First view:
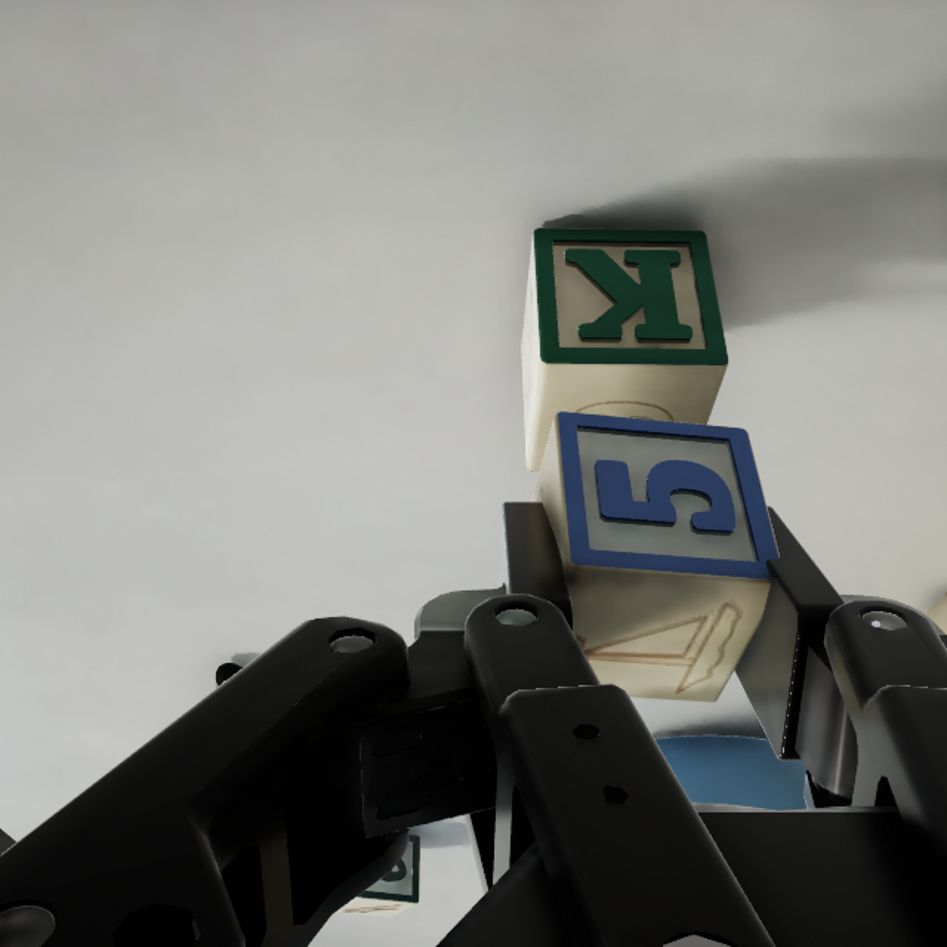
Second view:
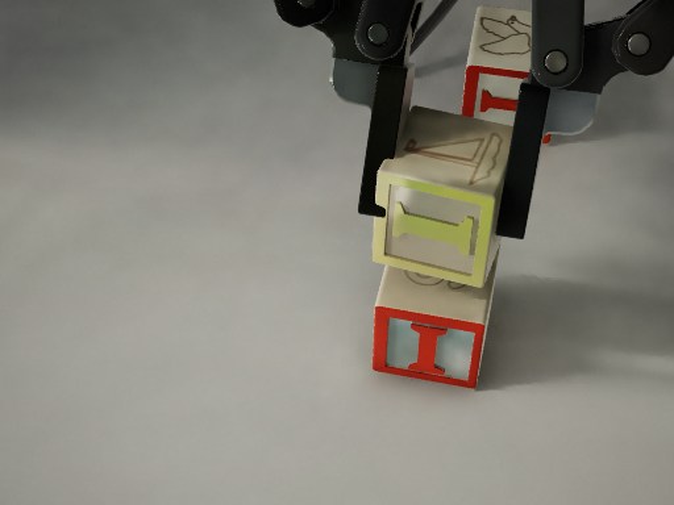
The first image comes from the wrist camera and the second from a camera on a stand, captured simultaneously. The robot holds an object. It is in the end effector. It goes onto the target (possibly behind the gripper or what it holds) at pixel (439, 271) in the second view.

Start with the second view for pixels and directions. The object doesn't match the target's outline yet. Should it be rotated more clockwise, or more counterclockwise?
It should be rotated more counterclockwise.
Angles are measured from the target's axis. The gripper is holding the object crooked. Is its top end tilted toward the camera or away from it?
away
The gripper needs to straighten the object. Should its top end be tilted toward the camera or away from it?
toward
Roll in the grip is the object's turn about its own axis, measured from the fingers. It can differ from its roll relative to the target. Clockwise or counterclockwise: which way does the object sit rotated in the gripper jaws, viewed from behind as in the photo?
Clockwise
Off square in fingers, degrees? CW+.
+6°
